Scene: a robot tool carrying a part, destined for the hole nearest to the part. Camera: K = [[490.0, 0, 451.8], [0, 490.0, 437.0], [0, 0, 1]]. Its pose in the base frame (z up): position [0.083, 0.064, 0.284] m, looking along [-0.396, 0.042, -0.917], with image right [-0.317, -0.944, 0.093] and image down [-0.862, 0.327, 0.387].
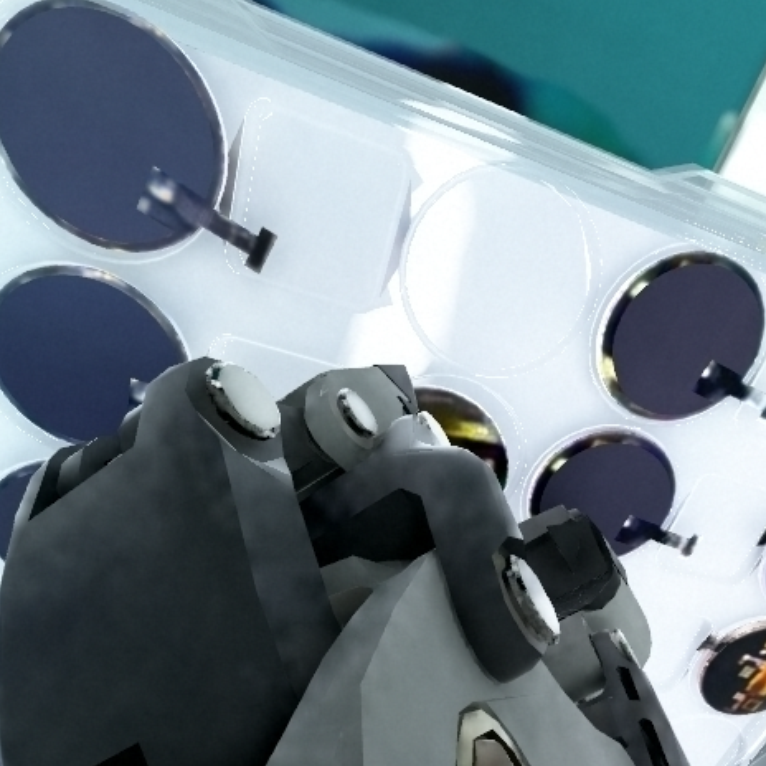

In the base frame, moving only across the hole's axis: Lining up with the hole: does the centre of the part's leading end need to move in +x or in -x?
-x

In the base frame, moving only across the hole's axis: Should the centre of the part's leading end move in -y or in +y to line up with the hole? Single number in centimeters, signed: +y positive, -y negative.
-0.42

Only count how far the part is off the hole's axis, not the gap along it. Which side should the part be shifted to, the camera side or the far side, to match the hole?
The far side, 1.5 mm.

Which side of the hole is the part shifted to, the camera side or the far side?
The camera side, 1.5 mm.

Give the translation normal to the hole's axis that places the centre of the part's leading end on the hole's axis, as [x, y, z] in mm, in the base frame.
[-2.6, -4.2, 0.0]

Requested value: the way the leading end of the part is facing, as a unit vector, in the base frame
[-0.05, -0.07, -1.00]

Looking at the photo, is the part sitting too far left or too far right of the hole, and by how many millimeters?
Too far left, 4.7 mm

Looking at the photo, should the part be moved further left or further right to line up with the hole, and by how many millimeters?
Further right, 4.7 mm

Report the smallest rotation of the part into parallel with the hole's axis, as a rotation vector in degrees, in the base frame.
[4, -3, 0]
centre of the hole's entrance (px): (438, 460)
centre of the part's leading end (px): (422, 466)
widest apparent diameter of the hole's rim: 174 px
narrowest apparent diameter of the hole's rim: 156 px
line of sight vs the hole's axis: 26°
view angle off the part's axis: 25°
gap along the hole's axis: 0.57 cm
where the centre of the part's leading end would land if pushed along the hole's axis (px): (421, 457)
